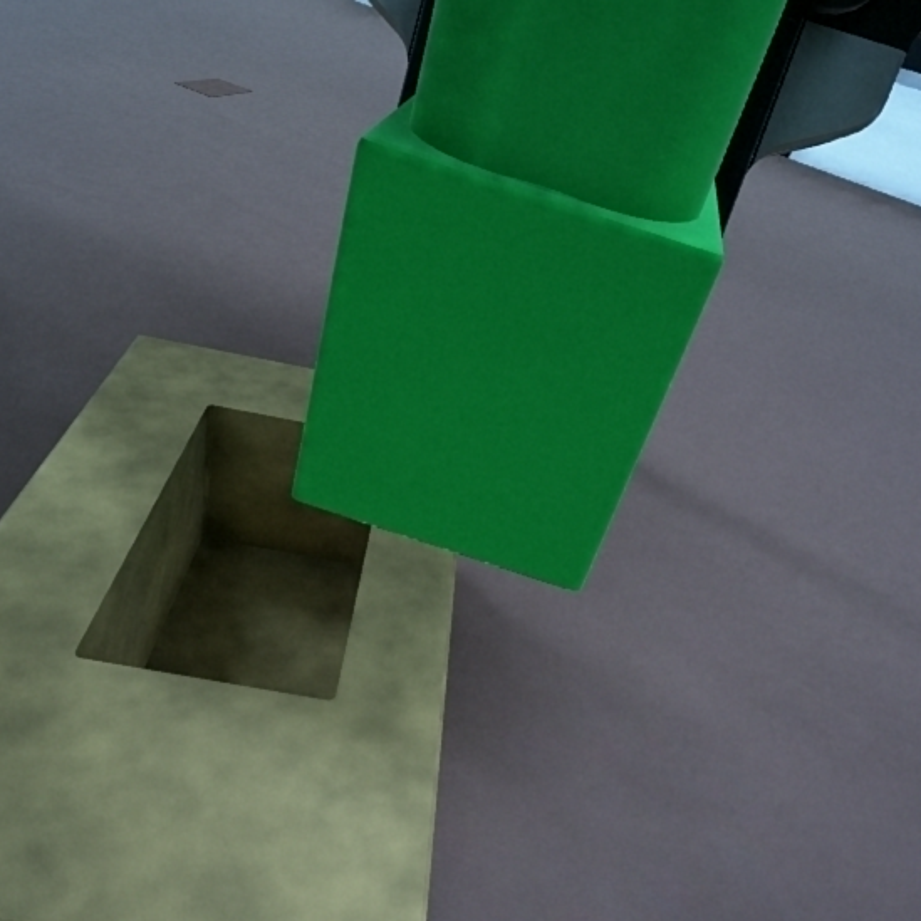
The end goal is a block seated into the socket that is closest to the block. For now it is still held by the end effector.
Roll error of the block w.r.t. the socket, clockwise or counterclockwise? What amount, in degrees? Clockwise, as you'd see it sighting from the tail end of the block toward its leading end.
8 degrees clockwise
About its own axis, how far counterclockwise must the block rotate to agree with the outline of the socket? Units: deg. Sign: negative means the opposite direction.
8
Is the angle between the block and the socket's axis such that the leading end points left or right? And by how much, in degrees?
4 degrees left
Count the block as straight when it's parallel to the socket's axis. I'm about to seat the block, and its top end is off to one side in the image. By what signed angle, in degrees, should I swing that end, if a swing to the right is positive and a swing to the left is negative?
-4°
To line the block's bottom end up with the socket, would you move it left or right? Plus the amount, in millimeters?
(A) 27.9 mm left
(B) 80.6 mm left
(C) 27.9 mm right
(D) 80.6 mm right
A
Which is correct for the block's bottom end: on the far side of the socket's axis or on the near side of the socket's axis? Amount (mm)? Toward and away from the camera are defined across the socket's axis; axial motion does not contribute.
6.7 mm to the near side
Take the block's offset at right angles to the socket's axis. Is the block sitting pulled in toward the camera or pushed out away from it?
Pulled in toward the camera, 6.7 mm.
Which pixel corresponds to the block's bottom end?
[484, 411]
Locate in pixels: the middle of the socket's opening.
[260, 527]
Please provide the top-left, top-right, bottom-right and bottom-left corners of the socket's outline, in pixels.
[208, 403], [389, 438], [334, 701], [72, 656]
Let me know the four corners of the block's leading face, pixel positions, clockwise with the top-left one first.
[421, 290], [613, 353], [579, 596], [288, 500]
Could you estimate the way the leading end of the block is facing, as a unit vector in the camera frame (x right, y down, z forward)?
[-0.25, 0.78, 0.58]
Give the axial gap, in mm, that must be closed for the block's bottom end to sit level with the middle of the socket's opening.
29.5 mm
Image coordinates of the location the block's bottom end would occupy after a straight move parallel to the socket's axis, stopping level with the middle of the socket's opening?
[443, 584]
